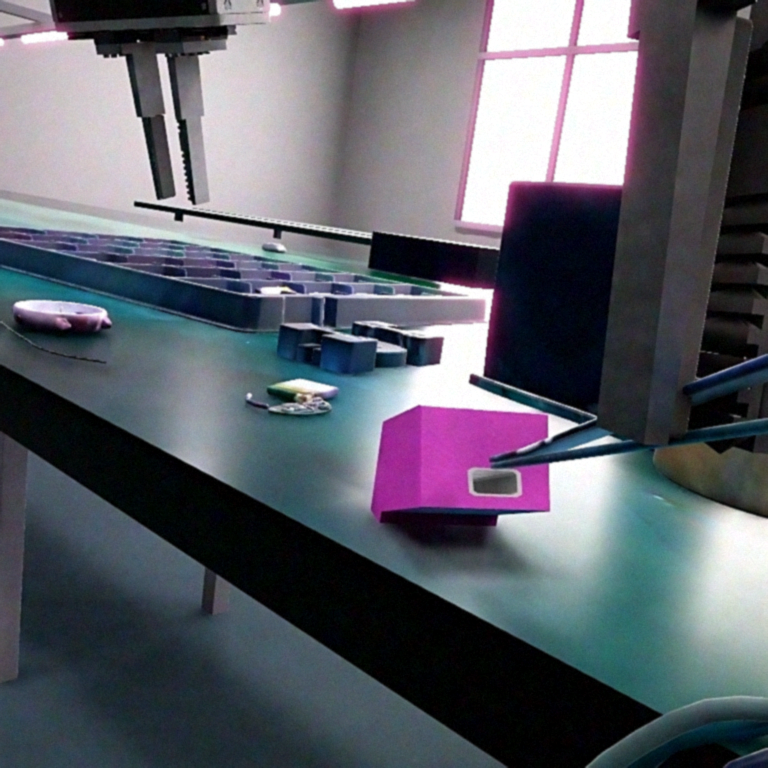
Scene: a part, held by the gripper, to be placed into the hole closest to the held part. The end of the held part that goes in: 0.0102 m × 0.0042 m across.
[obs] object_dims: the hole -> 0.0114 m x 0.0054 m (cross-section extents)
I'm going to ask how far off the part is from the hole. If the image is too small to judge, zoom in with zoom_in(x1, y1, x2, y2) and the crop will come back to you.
zoom_in(370, 390, 600, 620)
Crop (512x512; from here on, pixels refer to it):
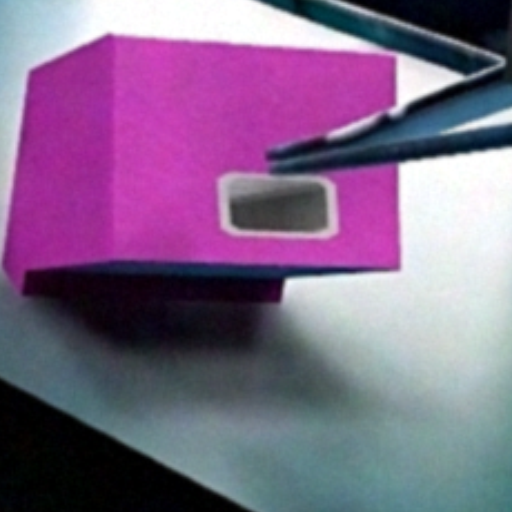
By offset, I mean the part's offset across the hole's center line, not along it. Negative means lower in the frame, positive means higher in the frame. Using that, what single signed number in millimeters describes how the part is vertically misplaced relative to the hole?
+4 mm
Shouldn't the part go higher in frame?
No
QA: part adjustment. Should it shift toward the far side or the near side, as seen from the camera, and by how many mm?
Far side, 4 mm
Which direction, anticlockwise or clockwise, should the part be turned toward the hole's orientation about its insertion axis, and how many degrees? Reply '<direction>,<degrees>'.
clockwise,9
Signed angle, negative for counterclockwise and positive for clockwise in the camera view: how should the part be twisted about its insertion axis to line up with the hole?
9°
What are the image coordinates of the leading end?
(296, 160)
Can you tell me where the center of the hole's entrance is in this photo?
(278, 205)
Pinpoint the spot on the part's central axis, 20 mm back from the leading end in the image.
(396, 136)
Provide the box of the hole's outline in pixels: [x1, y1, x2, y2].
[228, 177, 328, 233]
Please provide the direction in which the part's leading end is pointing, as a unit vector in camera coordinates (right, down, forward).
[-0.29, 0.19, 0.94]
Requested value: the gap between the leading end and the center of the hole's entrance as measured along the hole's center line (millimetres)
15
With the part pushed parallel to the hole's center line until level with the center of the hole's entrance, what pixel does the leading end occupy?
(234, 173)
